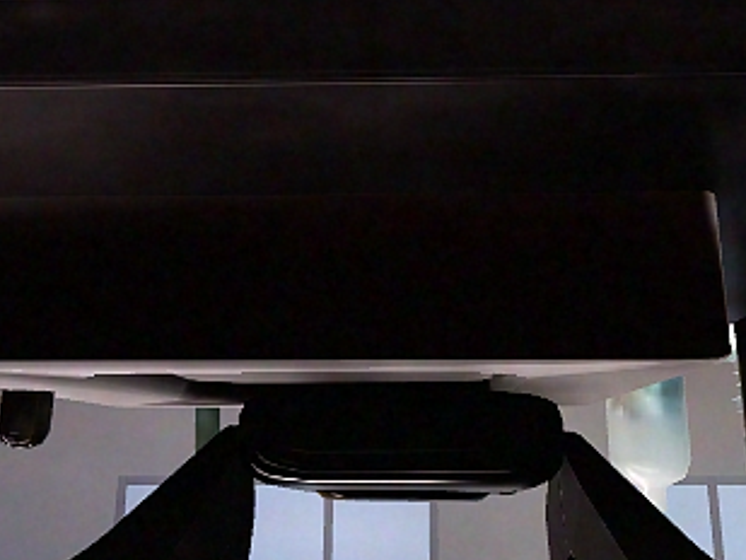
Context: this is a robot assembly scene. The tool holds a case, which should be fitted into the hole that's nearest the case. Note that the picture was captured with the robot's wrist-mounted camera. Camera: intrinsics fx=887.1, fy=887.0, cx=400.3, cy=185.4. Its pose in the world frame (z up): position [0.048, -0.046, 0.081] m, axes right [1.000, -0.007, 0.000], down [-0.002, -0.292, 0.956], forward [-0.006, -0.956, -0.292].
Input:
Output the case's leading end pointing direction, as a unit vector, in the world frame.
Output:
[0.01, -0.06, -1.00]

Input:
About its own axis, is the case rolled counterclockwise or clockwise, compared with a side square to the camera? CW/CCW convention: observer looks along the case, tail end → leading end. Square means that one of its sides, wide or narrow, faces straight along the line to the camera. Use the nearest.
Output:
counterclockwise

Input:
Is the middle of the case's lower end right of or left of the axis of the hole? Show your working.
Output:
Leading end at (403, 410), hole at (324, 391)
Gap along the axis ≈ 2.0 mm
Pushed straight in, it lands at (403, 394)
Its miss has a component of 79.0 px right
Scale that way ≈ 7.58 px/mm
Offset = 79.0 / 7.58 = 10.4 mm
Answer: right

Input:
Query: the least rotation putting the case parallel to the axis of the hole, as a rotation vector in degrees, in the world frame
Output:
[3, 1, 0]

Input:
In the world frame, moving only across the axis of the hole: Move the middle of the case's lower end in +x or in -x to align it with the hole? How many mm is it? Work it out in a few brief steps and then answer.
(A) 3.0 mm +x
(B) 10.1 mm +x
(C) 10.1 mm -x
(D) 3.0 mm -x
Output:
Move right ≈ -10.4 mm, along [1.00, -0.05, 0.00]
Move away from the camera ≈ -6.8 mm, along [-0.05, -1.00, 0.00]
x: -10.4 × 1.0 + -6.8 × -0.05 = -10.1 mm
Answer: C

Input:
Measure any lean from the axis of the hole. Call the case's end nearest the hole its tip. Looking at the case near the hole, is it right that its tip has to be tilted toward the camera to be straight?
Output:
Yes

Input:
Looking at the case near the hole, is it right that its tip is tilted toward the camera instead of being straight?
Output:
No

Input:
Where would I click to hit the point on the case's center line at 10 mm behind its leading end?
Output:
(402, 488)

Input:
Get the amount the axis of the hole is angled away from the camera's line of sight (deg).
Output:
86°

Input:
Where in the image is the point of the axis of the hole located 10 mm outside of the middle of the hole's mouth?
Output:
(322, 473)

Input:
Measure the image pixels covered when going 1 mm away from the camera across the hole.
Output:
0.6

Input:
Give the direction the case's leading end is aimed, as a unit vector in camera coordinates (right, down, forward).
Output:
[0.01, -0.94, 0.35]

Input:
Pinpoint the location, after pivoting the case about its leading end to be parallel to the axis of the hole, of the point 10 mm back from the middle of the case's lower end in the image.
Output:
(403, 488)

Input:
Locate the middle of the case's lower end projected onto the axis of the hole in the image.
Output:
(324, 407)

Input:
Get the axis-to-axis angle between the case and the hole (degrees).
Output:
3°
